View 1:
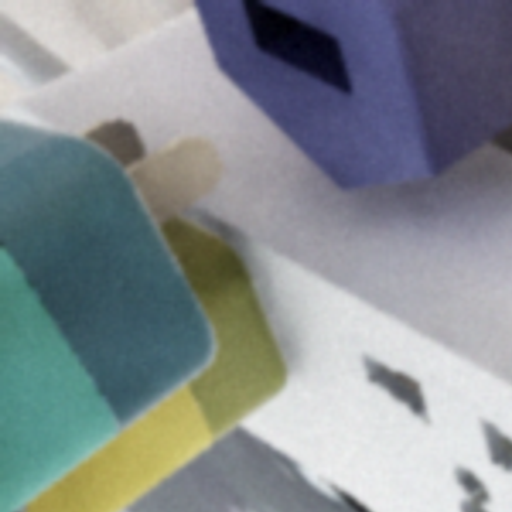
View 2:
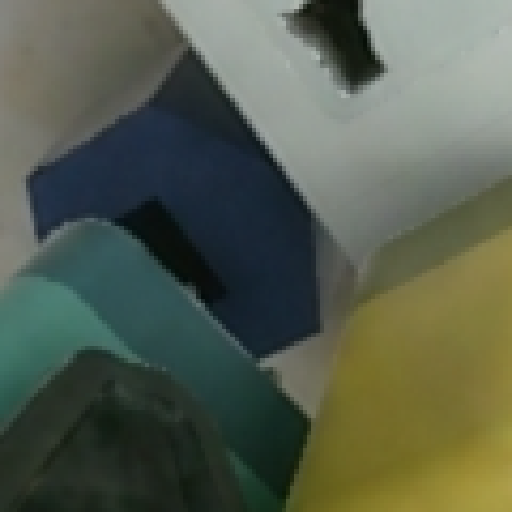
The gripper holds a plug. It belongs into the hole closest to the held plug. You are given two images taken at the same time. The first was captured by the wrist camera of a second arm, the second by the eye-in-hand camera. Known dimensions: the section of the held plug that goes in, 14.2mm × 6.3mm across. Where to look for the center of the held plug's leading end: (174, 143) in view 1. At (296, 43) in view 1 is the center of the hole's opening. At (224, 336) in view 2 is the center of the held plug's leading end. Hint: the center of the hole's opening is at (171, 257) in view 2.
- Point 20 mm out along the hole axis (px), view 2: (117, 350)

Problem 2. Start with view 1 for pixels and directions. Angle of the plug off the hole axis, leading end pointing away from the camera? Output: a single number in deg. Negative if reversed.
+5.2

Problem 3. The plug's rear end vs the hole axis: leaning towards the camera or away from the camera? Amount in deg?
Towards, 5.2 degrees
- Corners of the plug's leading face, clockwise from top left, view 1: (120, 112), (208, 130), (230, 175), (143, 155)

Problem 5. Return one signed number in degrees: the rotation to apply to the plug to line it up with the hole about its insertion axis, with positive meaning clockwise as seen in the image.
11.7

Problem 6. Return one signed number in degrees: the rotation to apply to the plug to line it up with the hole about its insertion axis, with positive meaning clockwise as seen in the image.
11.7

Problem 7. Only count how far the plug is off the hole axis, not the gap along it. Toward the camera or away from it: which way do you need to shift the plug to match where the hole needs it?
Toward

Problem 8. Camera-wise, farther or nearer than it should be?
Farther
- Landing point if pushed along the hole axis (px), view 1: (276, 85)
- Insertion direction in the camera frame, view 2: [0.41, -0.38, 0.83]
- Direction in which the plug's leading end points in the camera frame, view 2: [0.49, -0.33, 0.81]
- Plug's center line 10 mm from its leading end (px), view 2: (191, 384)
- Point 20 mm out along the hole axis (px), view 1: (139, 131)

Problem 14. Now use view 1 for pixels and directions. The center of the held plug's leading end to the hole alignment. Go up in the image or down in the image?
Up

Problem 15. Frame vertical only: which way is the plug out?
Toward the bottom
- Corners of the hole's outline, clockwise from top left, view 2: (111, 221), (156, 195), (230, 294), (185, 317)
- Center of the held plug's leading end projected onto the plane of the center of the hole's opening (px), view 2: (253, 271)
